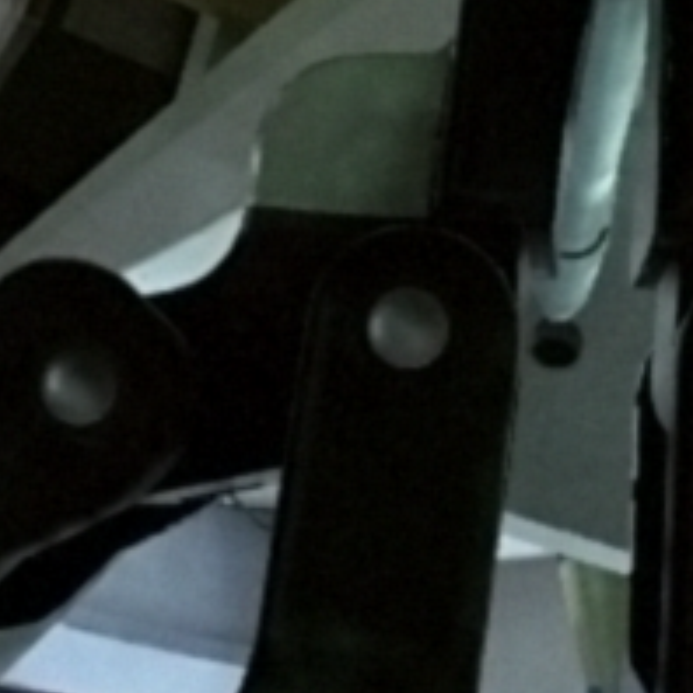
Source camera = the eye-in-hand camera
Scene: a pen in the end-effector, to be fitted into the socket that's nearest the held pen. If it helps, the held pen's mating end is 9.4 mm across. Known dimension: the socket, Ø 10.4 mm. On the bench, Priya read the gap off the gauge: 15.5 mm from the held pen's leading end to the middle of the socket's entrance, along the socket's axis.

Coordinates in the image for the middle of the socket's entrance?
(556, 342)

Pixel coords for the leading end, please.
(559, 303)

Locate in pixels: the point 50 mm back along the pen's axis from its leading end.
(571, 224)

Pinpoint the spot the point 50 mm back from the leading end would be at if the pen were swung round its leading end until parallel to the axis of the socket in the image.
(576, 200)

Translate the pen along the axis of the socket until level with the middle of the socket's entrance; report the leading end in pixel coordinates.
(555, 327)

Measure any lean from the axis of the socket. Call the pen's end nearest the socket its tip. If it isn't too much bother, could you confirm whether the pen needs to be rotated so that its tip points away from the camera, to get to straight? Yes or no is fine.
No

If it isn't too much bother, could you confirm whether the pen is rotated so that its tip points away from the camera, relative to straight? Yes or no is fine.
Yes

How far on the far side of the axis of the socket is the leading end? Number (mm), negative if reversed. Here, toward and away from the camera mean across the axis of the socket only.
3

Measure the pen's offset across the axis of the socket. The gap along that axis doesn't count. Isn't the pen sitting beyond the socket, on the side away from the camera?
Yes

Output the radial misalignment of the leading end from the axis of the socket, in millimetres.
3 mm
